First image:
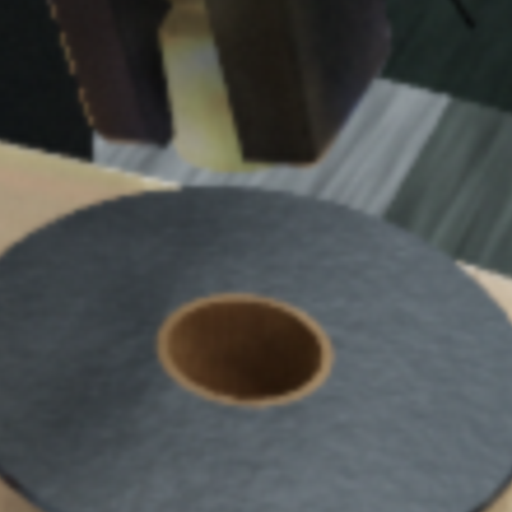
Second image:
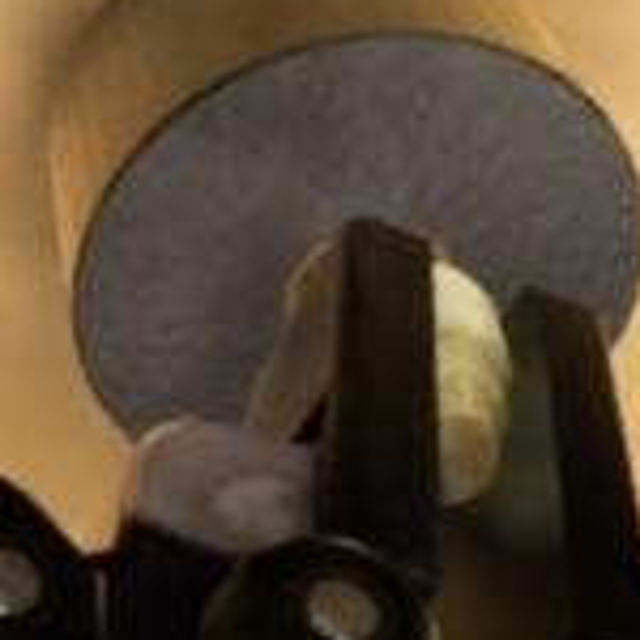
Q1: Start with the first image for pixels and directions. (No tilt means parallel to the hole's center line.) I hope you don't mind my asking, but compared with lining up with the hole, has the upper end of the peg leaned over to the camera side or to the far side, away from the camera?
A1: Far side

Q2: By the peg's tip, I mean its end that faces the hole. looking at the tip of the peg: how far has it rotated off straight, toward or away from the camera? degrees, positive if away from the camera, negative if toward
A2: -8°

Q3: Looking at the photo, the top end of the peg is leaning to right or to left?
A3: left

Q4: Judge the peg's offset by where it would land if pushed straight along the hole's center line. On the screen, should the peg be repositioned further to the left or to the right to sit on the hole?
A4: It should be repositioned further to the right.

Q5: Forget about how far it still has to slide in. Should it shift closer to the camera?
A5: Yes

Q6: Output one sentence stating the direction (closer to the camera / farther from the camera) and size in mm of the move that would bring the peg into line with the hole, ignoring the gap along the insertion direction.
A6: Move it 9.1 mm closer to the camera.
